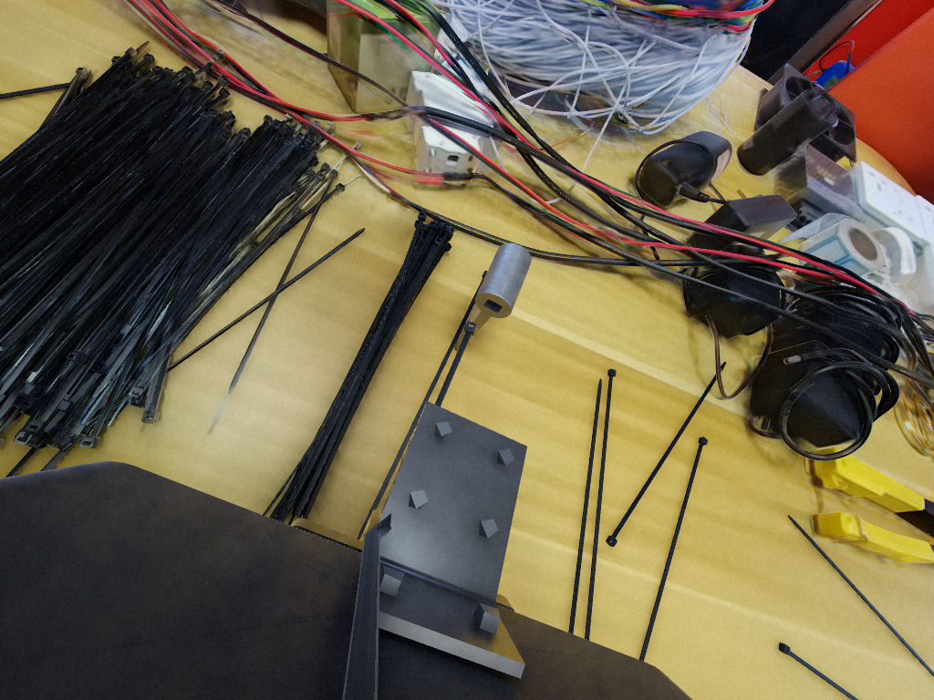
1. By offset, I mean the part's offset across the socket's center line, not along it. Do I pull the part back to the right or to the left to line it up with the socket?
right
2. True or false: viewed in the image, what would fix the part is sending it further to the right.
True
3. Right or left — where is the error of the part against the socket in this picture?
Left
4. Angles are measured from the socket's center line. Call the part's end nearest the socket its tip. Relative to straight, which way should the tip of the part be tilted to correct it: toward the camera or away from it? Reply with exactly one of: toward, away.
away
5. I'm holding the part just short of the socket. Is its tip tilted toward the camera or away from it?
Toward the camera.
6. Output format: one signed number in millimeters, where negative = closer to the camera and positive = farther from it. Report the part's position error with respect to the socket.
-10.2
